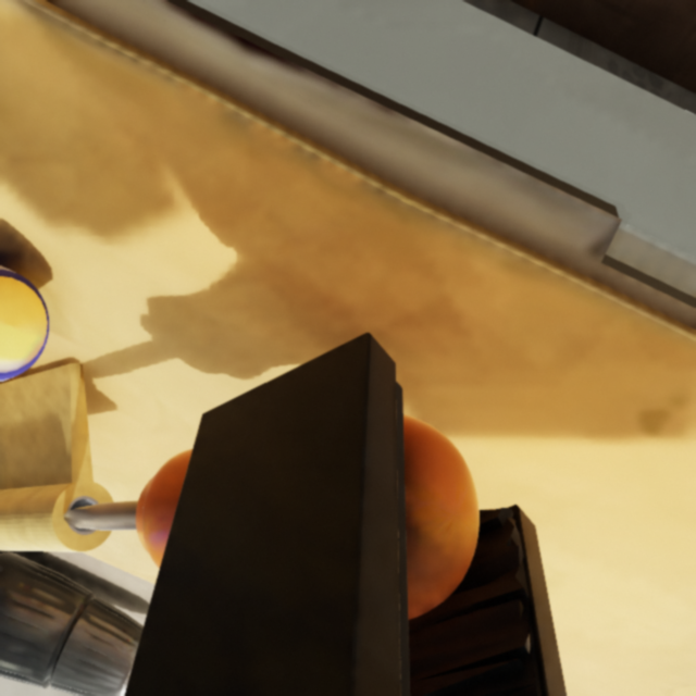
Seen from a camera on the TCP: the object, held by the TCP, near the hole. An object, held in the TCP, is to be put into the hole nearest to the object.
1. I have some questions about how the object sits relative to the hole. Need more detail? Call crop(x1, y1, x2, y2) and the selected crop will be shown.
crop(10, 430, 150, 570)
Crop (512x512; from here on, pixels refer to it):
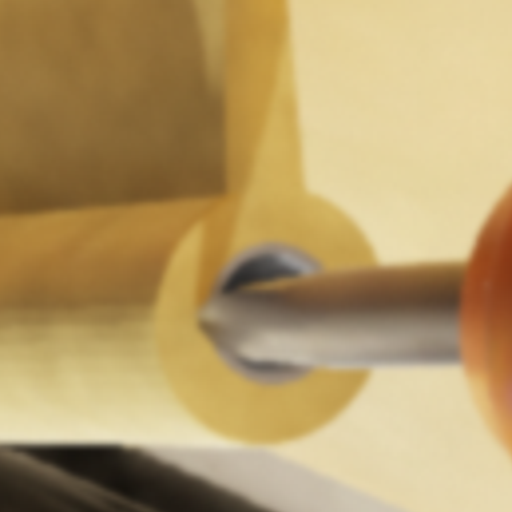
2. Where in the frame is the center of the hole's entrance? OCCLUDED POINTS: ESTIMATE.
(274, 315)
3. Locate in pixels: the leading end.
(202, 318)
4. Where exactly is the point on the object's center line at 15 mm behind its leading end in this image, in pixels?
(336, 317)
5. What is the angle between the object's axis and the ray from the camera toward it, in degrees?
28
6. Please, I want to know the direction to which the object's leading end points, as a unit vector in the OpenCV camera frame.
[-0.74, 0.14, 0.65]
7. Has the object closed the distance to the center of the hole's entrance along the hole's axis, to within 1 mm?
Yes
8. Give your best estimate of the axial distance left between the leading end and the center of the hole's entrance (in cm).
0.03
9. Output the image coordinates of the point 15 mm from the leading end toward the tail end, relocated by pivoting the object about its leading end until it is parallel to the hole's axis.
(336, 313)
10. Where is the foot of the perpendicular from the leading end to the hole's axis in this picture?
(276, 315)
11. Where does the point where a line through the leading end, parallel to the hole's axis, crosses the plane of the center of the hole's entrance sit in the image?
(200, 318)
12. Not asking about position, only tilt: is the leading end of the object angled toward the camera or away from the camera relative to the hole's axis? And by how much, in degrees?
0°
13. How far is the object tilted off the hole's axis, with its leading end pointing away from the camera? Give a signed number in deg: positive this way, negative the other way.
0
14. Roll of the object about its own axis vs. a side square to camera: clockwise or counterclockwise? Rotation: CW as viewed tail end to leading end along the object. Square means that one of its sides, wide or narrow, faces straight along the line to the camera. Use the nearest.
Counterclockwise
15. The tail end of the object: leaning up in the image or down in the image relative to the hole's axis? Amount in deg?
1° down
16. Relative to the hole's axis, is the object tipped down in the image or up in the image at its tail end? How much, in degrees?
1° down
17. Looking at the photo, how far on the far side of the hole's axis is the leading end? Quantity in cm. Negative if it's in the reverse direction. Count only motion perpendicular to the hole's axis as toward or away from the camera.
-0.49
